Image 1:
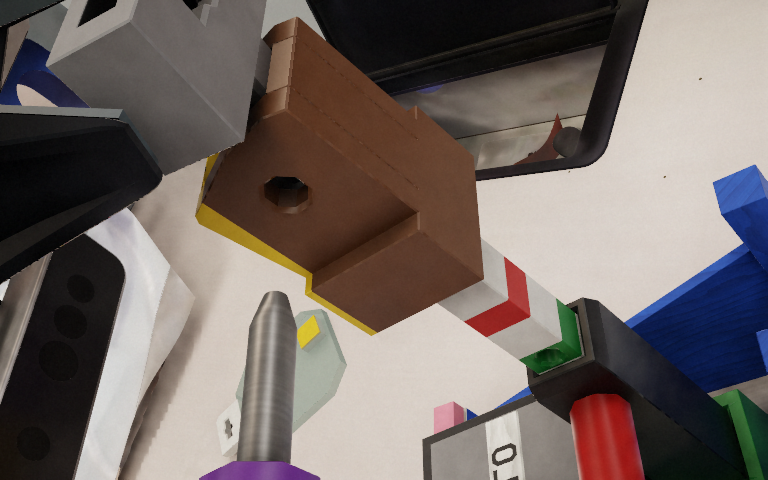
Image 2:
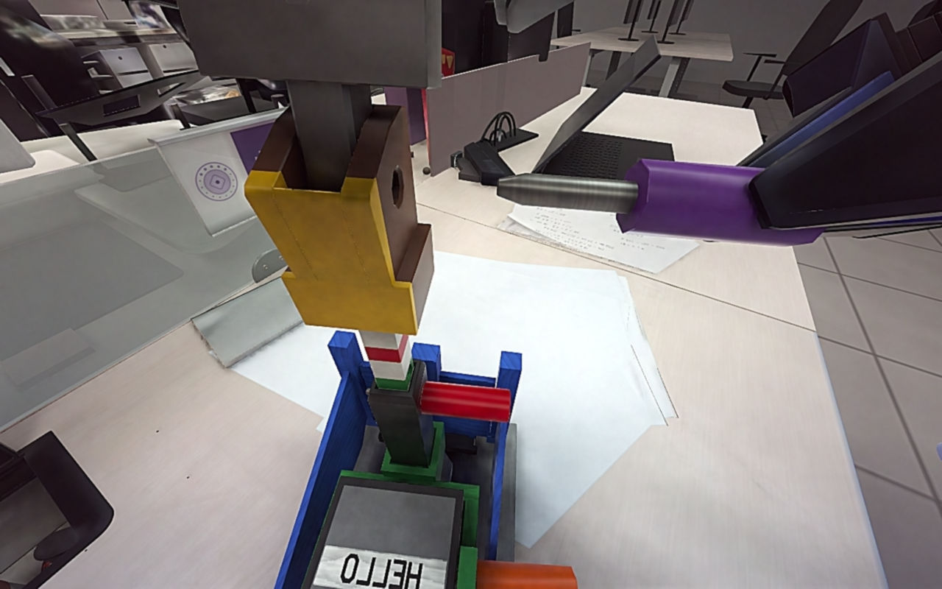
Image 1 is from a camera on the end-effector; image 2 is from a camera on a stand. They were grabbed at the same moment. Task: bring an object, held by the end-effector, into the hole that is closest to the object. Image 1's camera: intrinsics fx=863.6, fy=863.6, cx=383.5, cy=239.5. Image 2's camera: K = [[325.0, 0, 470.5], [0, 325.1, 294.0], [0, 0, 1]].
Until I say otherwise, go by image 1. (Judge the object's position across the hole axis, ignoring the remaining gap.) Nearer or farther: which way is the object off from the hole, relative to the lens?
Nearer
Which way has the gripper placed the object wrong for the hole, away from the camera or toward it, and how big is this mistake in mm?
Toward the camera, 1.9 mm.
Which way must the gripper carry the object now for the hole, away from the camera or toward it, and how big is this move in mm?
Away from the camera, 1.9 mm.
